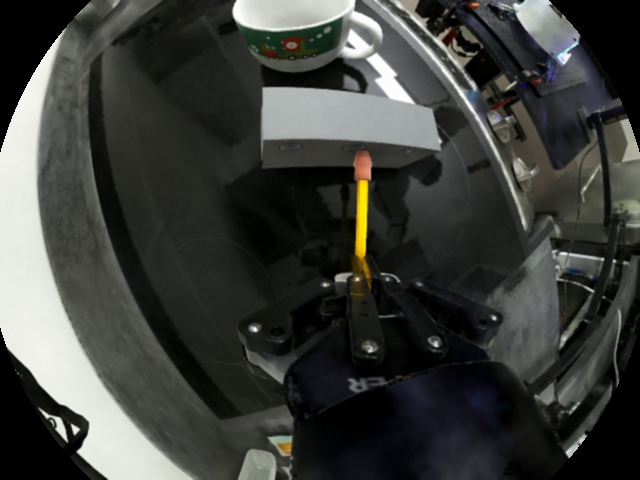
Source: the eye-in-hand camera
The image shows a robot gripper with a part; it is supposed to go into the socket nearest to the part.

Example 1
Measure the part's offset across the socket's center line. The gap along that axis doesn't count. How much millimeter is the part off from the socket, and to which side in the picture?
6.2 mm to the right
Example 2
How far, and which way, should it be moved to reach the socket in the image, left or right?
6.2 mm left
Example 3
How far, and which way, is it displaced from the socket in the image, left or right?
6.2 mm right
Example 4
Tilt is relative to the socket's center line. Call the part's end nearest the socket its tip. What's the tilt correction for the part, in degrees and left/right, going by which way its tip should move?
7° left
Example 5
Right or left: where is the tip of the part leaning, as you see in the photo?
right
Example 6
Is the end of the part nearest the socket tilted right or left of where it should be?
right
